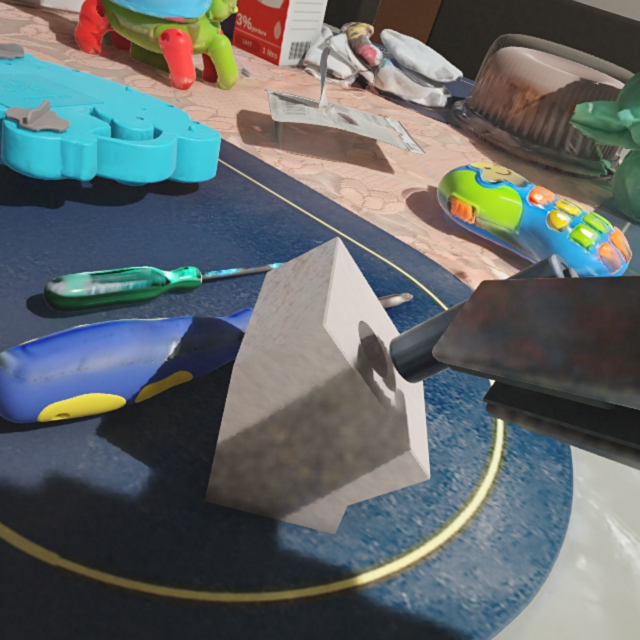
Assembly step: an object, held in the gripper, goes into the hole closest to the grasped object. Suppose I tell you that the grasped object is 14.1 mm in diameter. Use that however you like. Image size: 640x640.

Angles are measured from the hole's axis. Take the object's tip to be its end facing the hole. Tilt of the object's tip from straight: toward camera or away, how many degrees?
Away, 14°

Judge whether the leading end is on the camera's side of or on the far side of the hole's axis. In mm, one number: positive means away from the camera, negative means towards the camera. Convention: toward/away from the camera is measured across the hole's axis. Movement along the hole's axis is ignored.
1

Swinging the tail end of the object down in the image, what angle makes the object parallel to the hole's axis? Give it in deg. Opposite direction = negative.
4

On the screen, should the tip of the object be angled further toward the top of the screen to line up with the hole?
Yes
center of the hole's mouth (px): (373, 349)
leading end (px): (403, 361)
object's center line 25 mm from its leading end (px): (481, 322)
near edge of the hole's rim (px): (364, 352)
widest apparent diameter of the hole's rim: 61 px
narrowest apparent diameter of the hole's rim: 18 px
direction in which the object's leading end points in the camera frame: [-0.71, 0.43, 0.56]
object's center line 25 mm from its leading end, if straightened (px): (489, 326)
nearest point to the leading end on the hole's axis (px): (393, 340)
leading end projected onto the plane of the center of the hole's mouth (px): (383, 369)
